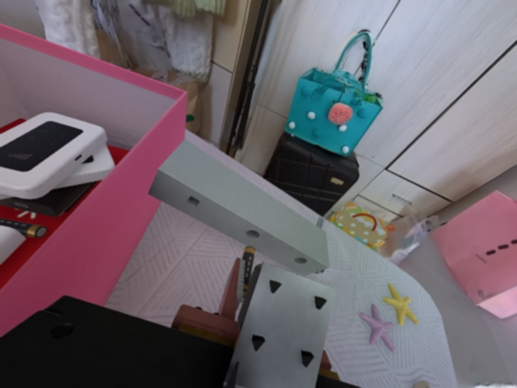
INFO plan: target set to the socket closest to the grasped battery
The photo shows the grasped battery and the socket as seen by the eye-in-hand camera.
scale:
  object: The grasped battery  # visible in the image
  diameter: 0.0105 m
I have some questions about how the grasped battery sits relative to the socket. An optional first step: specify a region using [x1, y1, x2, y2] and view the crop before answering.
[200, 190, 300, 290]
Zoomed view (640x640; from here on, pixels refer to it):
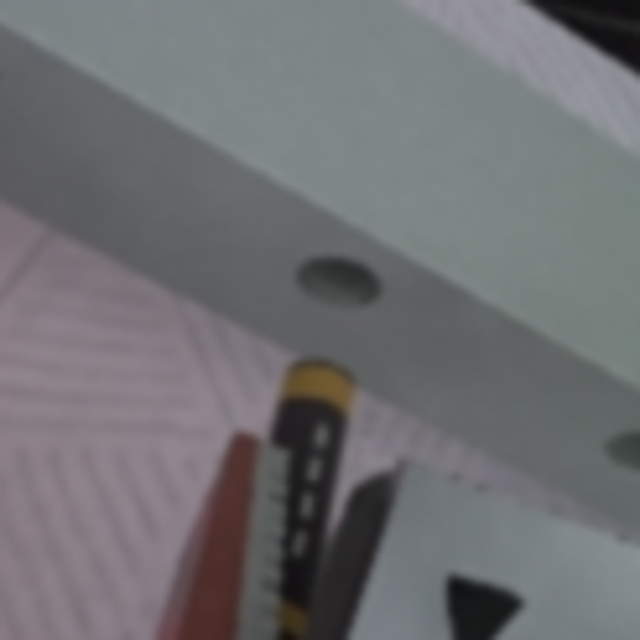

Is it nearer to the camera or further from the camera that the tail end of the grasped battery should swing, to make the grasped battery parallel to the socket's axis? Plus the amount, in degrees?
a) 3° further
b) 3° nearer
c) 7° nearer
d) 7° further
d

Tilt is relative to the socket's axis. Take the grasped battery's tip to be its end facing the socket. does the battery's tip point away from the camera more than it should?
yes

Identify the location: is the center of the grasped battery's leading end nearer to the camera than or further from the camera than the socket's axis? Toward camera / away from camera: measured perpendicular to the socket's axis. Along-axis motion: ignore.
Nearer

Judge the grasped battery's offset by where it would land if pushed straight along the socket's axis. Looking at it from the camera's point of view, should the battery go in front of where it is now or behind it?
behind
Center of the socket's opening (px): (338, 283)
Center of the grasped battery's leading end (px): (320, 380)
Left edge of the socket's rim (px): (295, 273)
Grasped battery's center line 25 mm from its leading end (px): (284, 546)
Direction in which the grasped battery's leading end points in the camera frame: [0.15, -0.61, 0.78]

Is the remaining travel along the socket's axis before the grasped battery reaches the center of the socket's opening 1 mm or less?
No
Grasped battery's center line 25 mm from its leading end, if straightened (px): (281, 555)
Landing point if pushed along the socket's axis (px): (345, 265)
